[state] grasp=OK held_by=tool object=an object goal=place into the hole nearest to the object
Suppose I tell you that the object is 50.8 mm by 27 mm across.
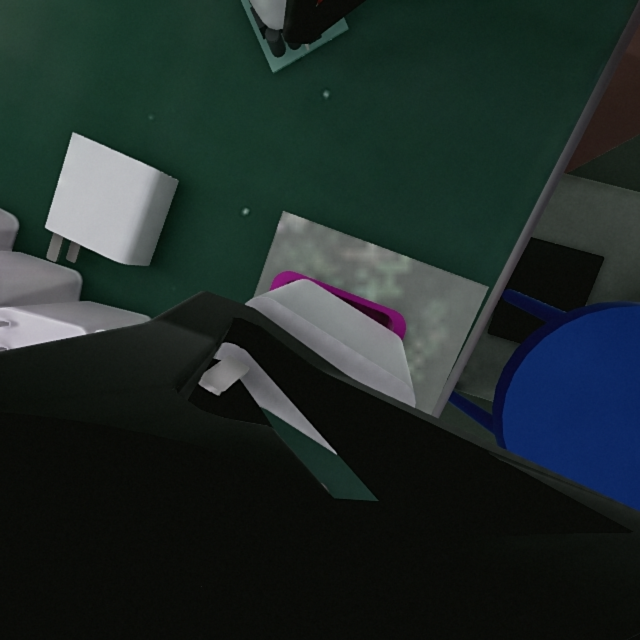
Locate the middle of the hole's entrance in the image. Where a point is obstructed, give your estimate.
(330,326)

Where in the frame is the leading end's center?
(335,335)

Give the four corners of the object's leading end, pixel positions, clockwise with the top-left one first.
(298,272), (409,342), (371,396), (265,329)

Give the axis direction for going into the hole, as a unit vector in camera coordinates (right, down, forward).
[0.14, -0.11, 0.98]

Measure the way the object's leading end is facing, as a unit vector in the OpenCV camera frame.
[0.16, -0.20, 0.97]

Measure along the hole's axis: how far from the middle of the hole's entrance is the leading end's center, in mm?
Unclear when looking along the axis: about 9 to 25 mm. A side view would settle it.

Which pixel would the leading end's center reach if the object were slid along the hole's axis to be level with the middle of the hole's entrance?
(338,330)

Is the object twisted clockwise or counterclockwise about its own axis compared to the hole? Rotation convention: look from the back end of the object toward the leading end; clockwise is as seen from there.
clockwise

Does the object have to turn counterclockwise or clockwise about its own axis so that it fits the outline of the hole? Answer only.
counterclockwise

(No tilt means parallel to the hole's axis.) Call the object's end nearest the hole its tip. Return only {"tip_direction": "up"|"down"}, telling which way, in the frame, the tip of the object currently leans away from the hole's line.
{"tip_direction": "up"}

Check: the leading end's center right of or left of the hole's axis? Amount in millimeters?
right, 4 mm

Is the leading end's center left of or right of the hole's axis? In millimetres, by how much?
right, 4 mm

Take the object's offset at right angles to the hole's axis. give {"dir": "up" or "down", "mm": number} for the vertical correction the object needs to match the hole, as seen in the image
{"dir": "up", "mm": 2}
